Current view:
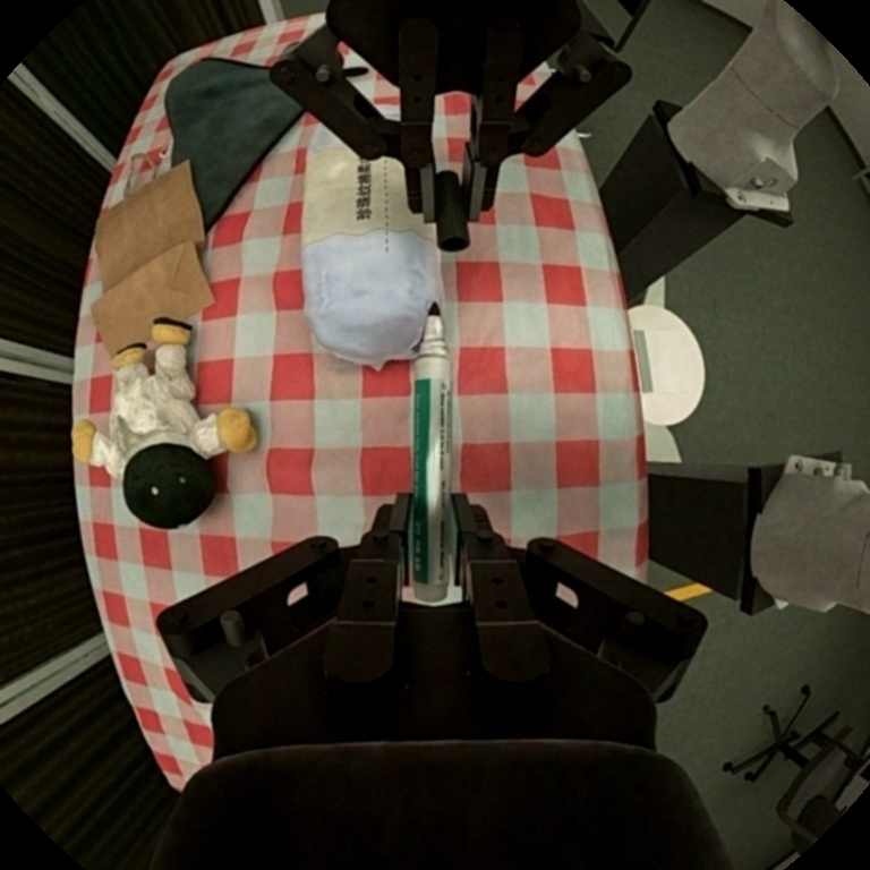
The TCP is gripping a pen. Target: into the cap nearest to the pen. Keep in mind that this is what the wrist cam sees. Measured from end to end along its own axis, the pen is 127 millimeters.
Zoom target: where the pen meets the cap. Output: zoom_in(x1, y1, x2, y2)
zoom_in(340, 180, 560, 400)
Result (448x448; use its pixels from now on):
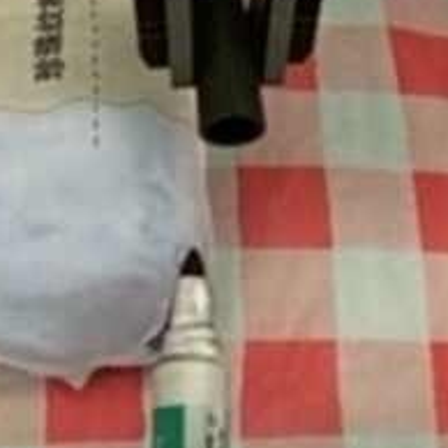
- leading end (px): (193, 249)
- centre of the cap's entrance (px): (232, 131)
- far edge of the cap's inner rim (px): (233, 144)
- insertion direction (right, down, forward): [-0.08, -1.00, 0.03]
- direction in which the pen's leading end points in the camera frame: [0.01, -1.00, 0.03]
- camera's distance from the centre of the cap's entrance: 19.1 cm
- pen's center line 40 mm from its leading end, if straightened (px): (208, 433)
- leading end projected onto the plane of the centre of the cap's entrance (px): (182, 118)
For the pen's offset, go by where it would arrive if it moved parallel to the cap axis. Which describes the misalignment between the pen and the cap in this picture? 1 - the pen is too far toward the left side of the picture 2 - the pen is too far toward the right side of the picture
1
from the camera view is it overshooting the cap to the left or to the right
to the left
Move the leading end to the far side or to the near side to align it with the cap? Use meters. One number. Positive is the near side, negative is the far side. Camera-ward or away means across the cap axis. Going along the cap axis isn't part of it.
-0.008
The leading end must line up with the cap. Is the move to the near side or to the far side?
far side
